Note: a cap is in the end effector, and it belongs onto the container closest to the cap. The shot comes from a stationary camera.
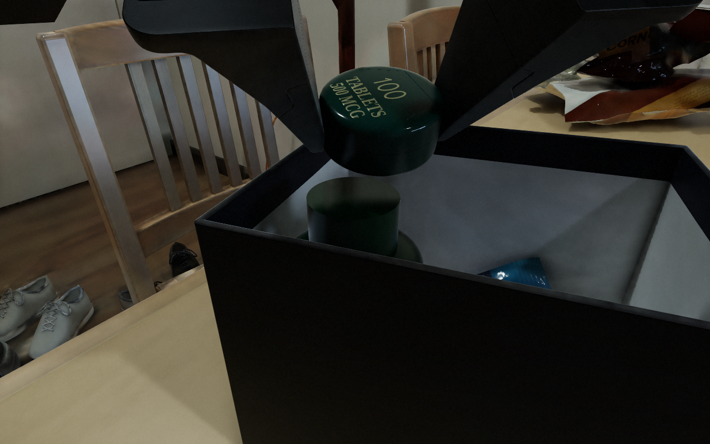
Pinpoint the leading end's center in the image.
(378, 139)
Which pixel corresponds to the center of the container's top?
(353, 196)
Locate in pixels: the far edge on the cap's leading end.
(378, 108)
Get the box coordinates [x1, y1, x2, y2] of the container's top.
[306, 176, 400, 219]
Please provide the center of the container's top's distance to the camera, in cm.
14.2 cm
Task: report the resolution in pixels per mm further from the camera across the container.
1.4
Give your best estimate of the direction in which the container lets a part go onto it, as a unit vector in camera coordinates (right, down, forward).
[0.00, 0.86, 0.50]
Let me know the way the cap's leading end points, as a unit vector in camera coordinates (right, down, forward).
[-0.01, 0.68, 0.74]
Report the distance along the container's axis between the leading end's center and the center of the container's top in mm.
13.6 mm
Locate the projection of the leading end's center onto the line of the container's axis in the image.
(353, 157)
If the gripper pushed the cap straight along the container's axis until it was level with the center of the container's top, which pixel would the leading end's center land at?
(377, 175)
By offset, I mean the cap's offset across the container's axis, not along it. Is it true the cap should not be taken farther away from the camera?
Yes
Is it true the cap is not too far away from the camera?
No
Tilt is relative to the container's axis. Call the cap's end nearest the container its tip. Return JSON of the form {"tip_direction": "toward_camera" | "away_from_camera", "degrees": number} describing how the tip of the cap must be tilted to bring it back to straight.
{"tip_direction": "toward_camera", "degrees": 17.3}
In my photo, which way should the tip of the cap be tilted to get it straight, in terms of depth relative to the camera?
Toward the camera
